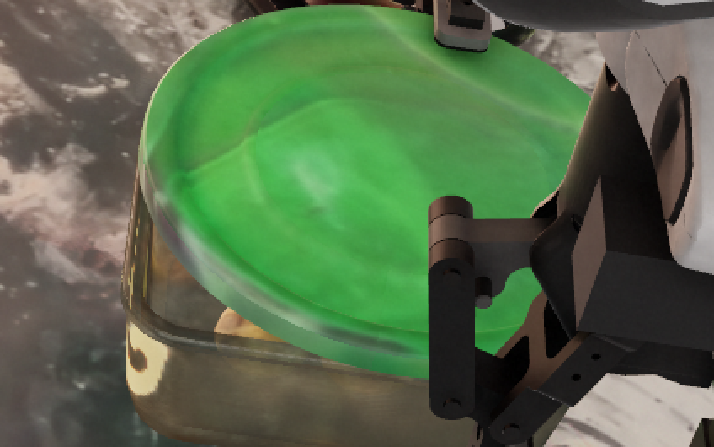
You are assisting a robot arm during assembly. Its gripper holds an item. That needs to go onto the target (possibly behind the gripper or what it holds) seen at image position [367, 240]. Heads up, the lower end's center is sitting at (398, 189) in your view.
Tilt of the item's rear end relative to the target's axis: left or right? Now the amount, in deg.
0°
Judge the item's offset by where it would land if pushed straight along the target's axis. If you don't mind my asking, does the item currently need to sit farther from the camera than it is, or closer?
closer
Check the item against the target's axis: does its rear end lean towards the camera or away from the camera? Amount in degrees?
0°
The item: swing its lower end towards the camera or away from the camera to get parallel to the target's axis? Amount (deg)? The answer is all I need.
0°
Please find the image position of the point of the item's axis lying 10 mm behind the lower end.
(404, 169)
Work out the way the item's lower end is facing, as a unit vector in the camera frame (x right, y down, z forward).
[-0.22, 0.72, 0.66]
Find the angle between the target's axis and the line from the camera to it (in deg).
48°
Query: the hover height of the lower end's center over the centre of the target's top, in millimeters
17 mm
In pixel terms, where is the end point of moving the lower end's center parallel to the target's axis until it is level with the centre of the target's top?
(389, 222)
